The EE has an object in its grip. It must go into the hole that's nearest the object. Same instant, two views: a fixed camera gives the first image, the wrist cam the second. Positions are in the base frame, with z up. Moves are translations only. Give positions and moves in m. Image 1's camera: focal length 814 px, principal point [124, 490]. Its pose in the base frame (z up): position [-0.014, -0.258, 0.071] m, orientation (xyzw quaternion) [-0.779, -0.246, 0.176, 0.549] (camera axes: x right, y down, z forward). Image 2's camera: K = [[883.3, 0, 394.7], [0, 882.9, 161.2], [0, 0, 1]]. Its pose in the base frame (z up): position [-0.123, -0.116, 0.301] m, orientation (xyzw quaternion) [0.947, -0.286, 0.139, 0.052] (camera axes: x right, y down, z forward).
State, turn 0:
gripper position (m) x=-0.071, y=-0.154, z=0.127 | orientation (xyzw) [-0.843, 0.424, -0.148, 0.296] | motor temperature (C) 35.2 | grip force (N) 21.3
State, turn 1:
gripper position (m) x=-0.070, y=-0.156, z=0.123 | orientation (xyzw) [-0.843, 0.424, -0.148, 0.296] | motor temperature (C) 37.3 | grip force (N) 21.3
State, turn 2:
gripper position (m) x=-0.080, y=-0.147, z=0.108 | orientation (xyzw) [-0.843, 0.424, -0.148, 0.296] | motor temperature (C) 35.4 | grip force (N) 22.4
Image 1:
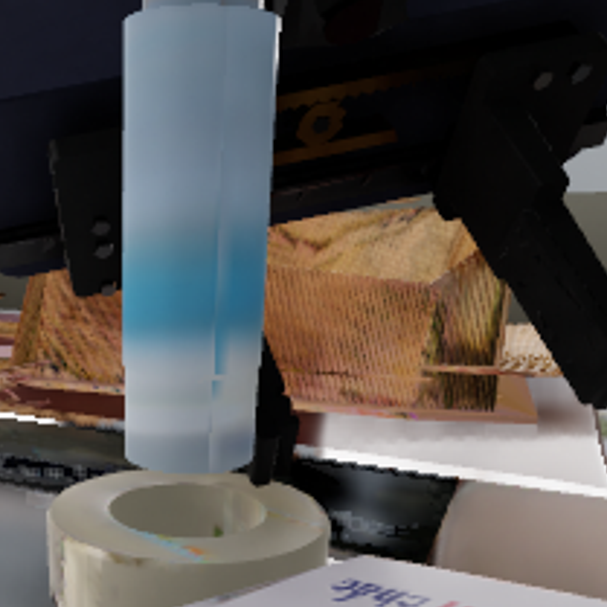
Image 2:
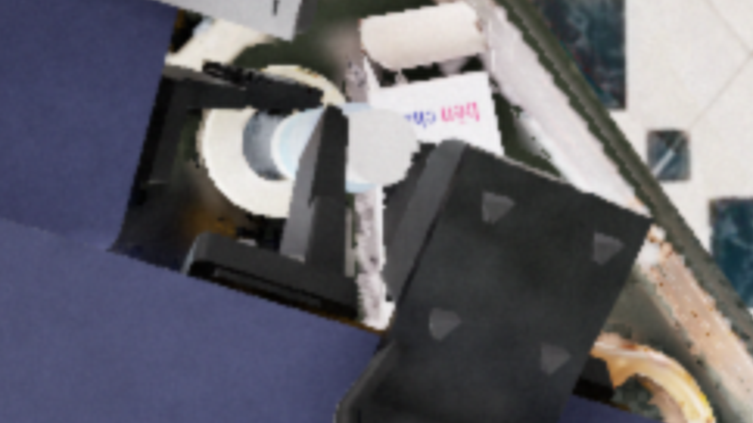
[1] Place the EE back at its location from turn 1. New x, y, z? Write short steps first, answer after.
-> Now at x=-0.080, y=-0.147, z=0.108
Move by x=0.010, y=-0.009, z=0.015
x: -0.080 + 0.010 = -0.070
y: -0.147 - 0.009 = -0.156
z: 0.108 + 0.015 = 0.123
So: x=-0.070, y=-0.156, z=0.123
